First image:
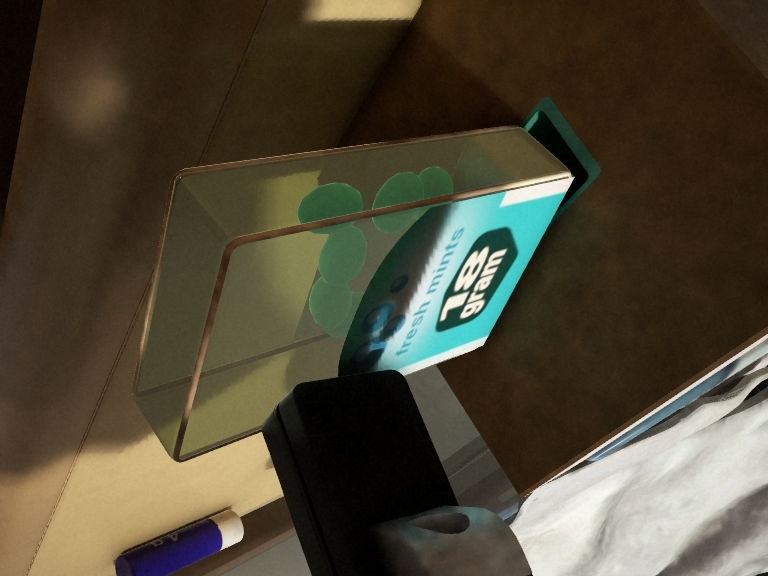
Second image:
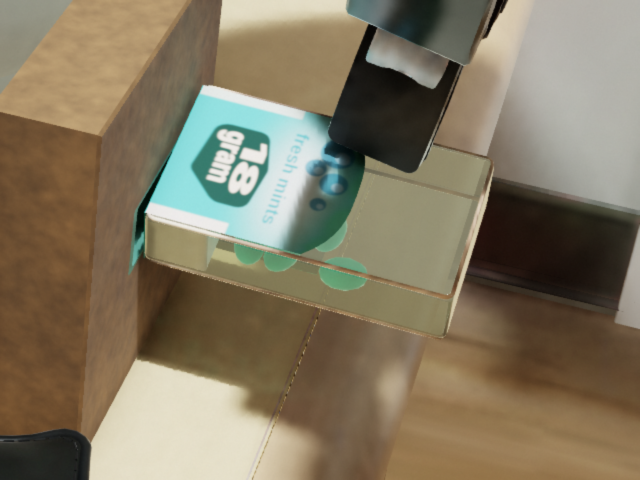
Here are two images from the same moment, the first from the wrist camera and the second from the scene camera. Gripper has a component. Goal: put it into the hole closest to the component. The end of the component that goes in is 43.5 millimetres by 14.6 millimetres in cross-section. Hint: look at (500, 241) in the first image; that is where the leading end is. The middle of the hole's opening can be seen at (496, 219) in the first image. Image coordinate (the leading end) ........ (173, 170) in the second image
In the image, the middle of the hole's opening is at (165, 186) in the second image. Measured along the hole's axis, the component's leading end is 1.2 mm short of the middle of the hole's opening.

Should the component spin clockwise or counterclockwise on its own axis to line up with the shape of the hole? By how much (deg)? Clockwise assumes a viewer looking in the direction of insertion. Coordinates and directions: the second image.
clockwise, 14°
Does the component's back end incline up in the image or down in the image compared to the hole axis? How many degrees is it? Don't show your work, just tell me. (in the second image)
down, 1°
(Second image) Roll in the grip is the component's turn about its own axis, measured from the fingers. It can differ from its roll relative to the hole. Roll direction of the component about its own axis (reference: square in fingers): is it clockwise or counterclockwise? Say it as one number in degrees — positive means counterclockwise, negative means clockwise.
16
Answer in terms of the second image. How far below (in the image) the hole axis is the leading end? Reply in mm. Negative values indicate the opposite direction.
-4.1
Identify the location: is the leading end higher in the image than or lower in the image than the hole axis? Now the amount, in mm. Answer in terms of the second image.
higher, 4.1 mm
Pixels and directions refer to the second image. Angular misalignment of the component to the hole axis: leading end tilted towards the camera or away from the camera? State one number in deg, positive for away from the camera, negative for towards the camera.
0
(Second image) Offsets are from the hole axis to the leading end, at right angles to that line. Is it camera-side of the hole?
Yes.
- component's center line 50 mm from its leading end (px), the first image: (281, 303)
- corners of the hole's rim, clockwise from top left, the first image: (540, 107), (592, 174), (459, 314), (420, 255)
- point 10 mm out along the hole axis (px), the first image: (460, 229)
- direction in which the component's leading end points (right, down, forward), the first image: [0.74, -0.22, 0.64]
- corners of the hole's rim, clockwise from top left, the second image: (196, 110), (190, 165), (131, 268), (136, 210)
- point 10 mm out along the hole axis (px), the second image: (207, 197)
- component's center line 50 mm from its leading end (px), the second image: (390, 224)
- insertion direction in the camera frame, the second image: [-0.96, -0.23, 0.13]
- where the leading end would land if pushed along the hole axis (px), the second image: (168, 168)
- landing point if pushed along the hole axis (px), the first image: (504, 240)
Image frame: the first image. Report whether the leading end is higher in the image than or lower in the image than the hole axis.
lower
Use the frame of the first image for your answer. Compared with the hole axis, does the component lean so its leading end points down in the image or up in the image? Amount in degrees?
down, 1°
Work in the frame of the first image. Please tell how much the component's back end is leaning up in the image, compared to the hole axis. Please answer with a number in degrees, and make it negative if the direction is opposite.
1
